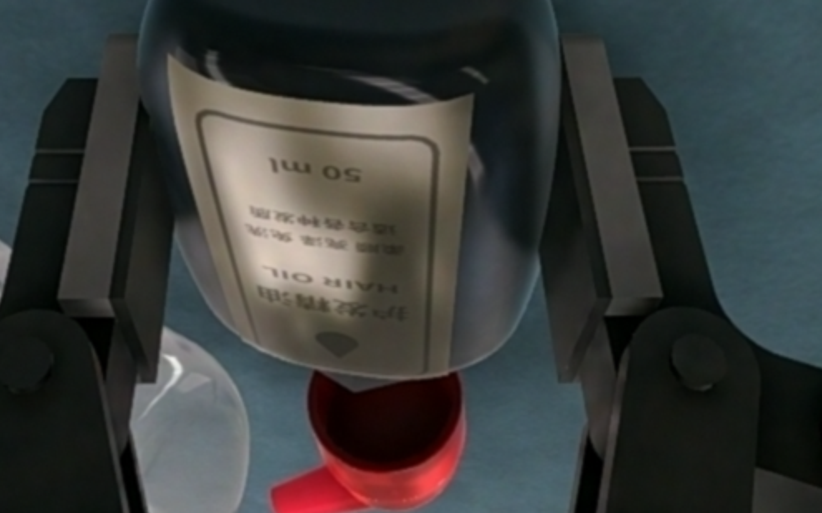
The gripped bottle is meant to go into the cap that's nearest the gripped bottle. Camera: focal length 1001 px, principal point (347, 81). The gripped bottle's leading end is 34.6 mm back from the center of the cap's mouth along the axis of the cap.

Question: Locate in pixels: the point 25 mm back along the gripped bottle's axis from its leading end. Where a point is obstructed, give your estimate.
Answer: (362, 251)
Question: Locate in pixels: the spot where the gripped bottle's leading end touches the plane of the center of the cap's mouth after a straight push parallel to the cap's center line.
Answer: (385, 402)
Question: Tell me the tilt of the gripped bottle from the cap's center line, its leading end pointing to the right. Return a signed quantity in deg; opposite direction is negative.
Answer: -4
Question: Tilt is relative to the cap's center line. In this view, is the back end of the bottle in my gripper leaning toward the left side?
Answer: No
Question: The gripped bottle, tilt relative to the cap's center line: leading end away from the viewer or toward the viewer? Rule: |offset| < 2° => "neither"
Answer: away
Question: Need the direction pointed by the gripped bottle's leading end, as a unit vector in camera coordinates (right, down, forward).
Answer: [0.05, 0.60, 0.80]
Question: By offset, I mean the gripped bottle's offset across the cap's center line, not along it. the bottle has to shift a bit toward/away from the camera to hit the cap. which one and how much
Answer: away, 1.6 mm
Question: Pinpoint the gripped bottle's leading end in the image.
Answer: (366, 319)
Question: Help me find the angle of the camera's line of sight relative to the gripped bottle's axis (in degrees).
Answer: 24
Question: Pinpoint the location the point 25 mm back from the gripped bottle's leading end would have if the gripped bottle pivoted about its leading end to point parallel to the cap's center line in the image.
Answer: (349, 241)
